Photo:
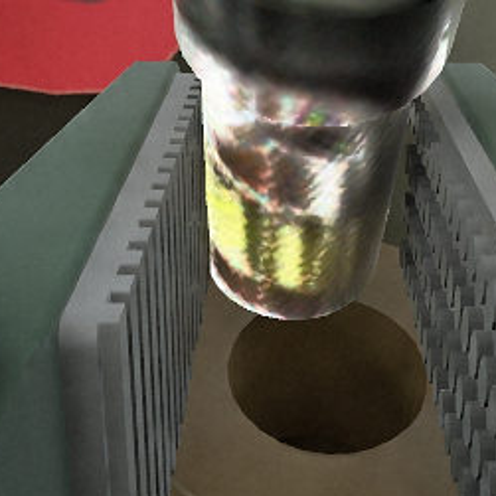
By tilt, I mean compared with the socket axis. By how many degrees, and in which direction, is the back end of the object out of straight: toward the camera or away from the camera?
7°, toward the camera
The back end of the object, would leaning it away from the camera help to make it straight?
Yes
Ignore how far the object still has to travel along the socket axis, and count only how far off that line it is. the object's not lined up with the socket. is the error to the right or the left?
to the left
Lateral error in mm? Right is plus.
-5.7 mm
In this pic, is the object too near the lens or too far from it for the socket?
Too near
